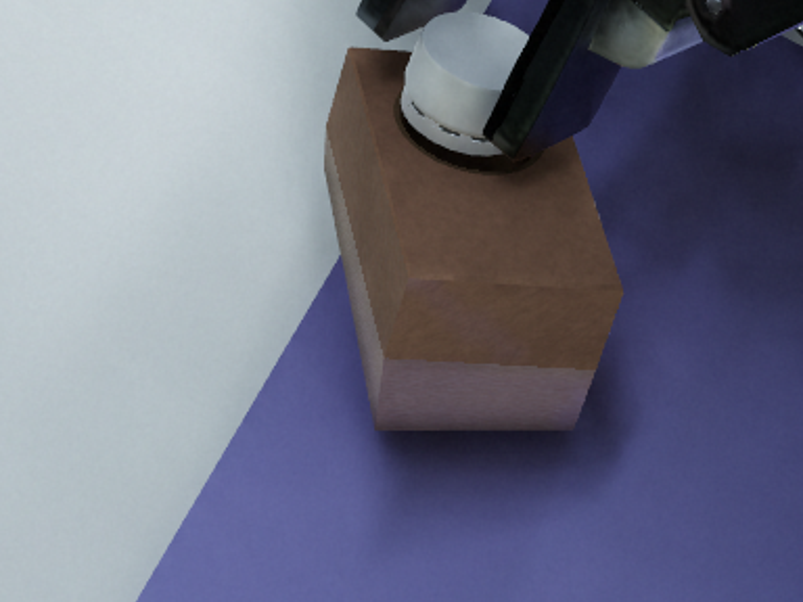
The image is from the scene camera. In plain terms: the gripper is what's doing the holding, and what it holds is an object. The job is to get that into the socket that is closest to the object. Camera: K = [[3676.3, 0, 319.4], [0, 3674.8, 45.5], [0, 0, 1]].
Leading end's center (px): (461, 116)
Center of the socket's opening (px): (469, 124)
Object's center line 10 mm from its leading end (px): (479, 67)
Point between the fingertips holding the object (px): (471, 77)
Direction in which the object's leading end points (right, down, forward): [-0.26, 0.79, 0.55]
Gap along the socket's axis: 1.2 mm
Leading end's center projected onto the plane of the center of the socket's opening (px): (460, 121)
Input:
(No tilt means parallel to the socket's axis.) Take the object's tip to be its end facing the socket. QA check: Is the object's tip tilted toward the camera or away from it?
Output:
The tip is tilted 3° toward the camera.
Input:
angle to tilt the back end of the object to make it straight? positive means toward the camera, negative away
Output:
+3°
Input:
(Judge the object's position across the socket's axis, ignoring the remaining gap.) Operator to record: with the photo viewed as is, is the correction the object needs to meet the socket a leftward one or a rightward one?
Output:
Rightward
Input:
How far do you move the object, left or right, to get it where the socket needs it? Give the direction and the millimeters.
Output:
1.6 mm right
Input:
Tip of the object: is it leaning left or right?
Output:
Left.
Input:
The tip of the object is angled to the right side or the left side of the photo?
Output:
It is angled to the left side.
